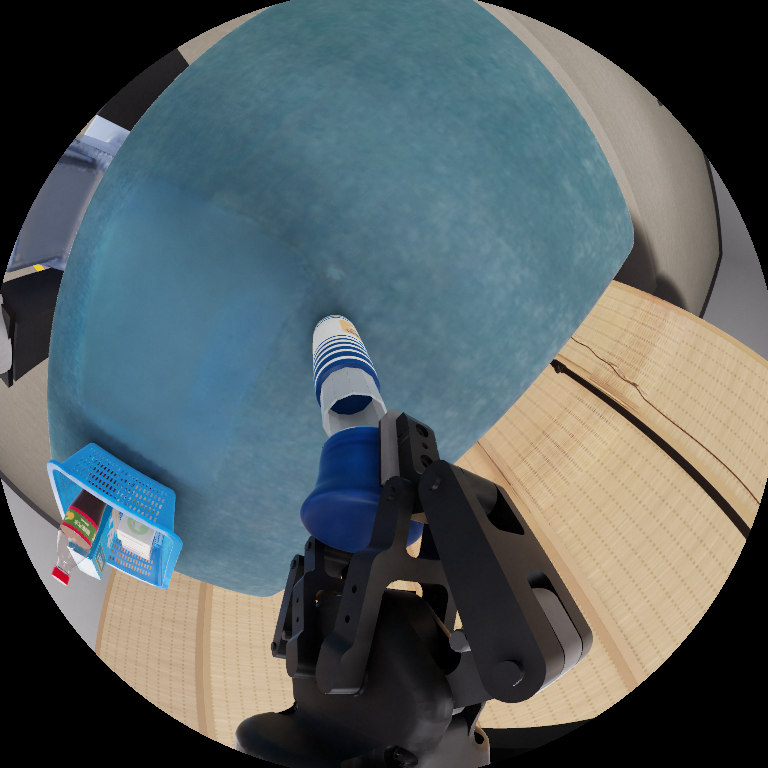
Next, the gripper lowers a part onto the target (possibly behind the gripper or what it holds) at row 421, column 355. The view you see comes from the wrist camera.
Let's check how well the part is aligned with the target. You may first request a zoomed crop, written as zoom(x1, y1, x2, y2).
zoom(240, 330, 500, 590)
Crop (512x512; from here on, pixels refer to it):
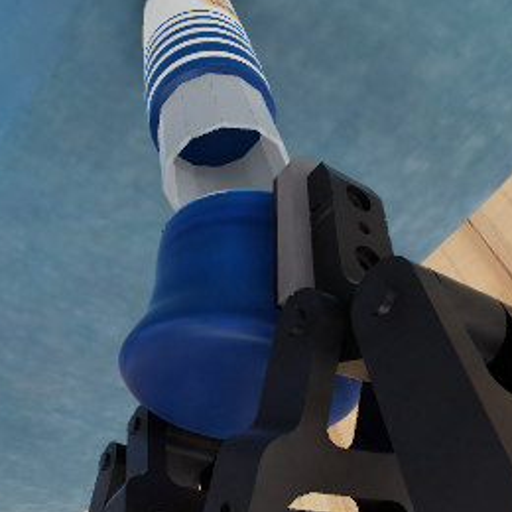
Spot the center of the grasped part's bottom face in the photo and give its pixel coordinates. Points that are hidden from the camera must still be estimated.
(254, 261)
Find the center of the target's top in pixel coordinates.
(228, 179)
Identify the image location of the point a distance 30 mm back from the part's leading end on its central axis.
(242, 366)
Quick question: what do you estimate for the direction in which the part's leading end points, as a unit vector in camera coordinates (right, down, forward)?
[0.04, -0.52, 0.86]
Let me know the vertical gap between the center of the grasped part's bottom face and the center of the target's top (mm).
40.6 mm
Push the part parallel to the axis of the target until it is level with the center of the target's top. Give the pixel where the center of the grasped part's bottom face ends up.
(228, 168)
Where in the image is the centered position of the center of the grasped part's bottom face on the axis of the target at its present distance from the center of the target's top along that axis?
(253, 273)
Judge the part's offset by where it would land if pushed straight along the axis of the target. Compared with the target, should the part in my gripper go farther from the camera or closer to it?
It should go farther from the camera.
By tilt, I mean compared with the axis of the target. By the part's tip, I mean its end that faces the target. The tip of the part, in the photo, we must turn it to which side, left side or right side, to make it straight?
left
